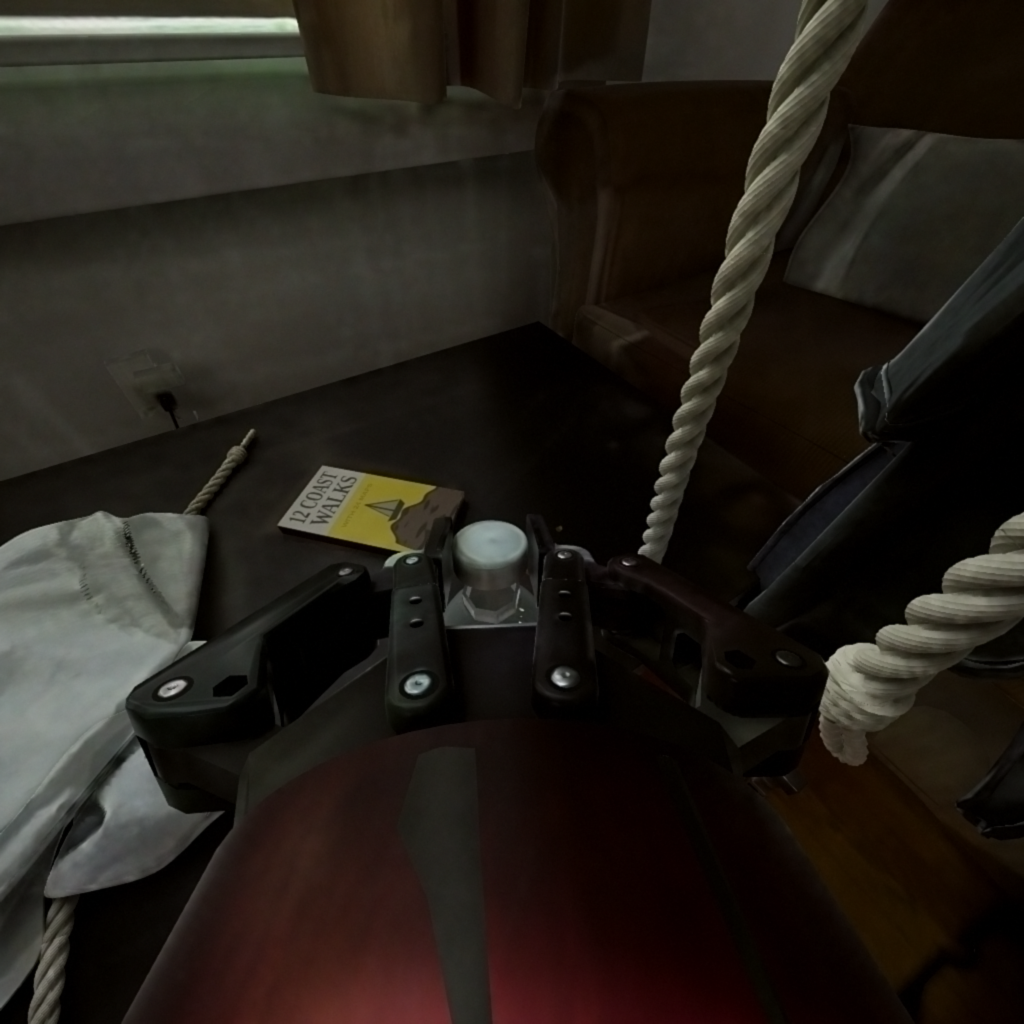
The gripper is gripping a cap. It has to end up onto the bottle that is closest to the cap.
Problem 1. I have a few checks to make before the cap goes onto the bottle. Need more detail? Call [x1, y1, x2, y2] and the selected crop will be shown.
[420, 510, 550, 640]
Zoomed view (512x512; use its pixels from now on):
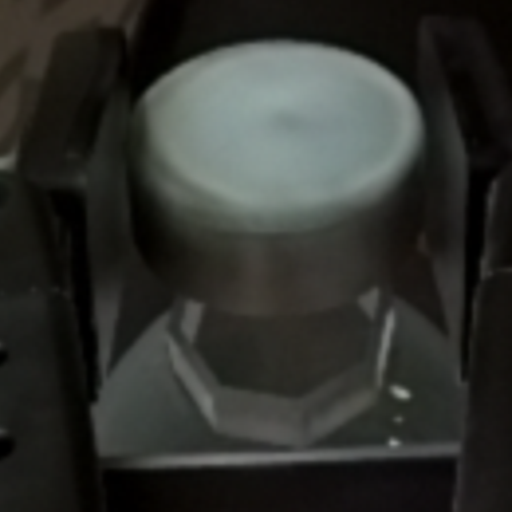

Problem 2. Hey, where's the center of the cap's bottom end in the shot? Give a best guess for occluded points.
(278, 214)

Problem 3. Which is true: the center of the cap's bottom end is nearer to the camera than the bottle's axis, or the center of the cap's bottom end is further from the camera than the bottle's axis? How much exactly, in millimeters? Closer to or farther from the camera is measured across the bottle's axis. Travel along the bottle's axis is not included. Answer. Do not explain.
Further, 3 mm

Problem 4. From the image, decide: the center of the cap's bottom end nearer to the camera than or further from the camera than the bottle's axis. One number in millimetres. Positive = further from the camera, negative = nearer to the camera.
3

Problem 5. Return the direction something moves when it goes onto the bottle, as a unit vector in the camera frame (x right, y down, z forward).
[-0.01, 0.65, 0.76]

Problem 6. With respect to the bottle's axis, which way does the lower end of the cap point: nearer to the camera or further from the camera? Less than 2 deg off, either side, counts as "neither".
Nearer

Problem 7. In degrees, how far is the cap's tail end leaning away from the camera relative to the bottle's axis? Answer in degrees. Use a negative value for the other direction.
16

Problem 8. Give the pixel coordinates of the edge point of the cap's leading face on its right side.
(423, 205)

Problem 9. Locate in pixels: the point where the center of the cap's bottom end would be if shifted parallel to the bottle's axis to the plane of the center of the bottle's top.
(282, 281)

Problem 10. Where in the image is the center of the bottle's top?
(280, 308)

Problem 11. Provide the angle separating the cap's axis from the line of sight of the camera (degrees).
49 deg

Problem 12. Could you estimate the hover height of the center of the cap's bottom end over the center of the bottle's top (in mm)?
13 mm

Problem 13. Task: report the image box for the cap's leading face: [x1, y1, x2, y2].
[131, 124, 423, 318]

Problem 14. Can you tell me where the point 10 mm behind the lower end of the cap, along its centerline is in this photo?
(274, 137)

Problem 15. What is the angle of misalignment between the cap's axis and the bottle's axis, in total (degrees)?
16 deg
